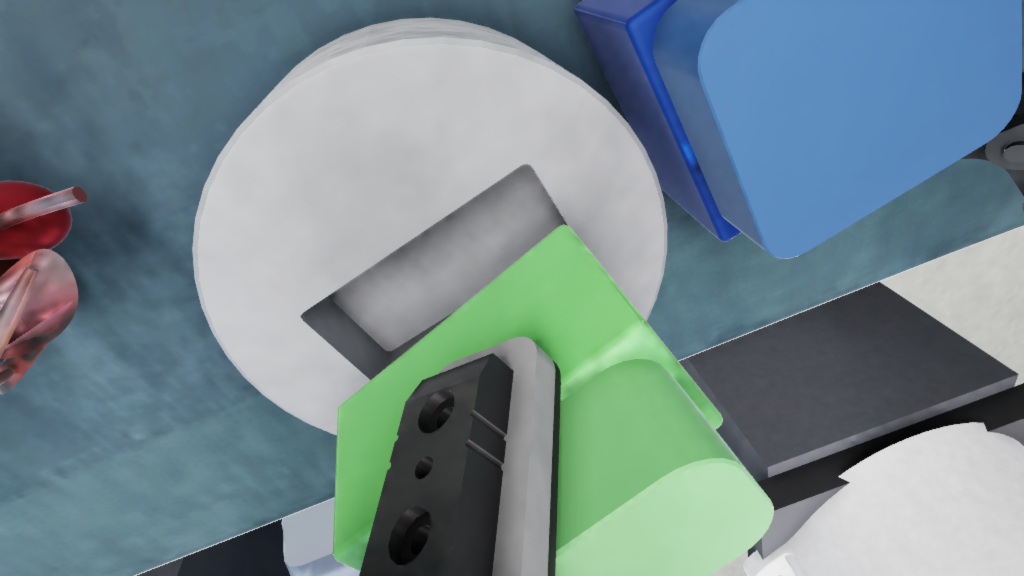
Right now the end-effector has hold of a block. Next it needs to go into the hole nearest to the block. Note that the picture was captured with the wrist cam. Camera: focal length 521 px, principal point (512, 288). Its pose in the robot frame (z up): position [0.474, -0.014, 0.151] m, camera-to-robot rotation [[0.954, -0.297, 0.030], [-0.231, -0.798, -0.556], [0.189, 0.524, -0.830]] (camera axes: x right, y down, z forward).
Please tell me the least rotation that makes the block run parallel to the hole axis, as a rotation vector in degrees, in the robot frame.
[0, -4, 0]
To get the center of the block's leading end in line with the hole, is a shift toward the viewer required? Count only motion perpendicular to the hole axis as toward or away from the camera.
yes
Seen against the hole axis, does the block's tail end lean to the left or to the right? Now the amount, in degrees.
right, 4°
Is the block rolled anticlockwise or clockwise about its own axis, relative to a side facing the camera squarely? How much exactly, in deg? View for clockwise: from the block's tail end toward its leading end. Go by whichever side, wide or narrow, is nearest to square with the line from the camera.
anticlockwise, 23°
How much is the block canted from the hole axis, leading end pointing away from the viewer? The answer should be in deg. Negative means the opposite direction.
0
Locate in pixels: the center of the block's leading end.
(491, 357)
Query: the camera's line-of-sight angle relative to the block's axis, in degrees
40°
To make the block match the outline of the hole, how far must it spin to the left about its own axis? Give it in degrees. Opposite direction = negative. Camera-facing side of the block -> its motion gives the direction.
-5
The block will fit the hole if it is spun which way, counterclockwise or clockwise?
clockwise
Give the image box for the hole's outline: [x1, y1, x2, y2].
[296, 160, 594, 395]
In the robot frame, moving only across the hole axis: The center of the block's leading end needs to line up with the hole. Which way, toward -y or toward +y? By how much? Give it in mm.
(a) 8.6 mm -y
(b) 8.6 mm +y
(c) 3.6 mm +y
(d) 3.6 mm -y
b
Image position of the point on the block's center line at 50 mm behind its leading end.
(563, 561)
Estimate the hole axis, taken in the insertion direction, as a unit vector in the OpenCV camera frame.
[-0.19, -0.52, 0.83]
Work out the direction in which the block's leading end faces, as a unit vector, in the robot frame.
[-0.06, 0.00, -1.00]
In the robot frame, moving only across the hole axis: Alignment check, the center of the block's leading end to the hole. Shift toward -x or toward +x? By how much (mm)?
-x, 5.2 mm
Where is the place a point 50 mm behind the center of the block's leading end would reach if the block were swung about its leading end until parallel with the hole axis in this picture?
(543, 568)
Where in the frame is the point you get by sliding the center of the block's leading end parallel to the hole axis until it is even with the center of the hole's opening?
(480, 311)
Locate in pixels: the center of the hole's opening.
(450, 290)
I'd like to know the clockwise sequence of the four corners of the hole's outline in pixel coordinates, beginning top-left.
(296, 316), (528, 160), (594, 267), (388, 395)
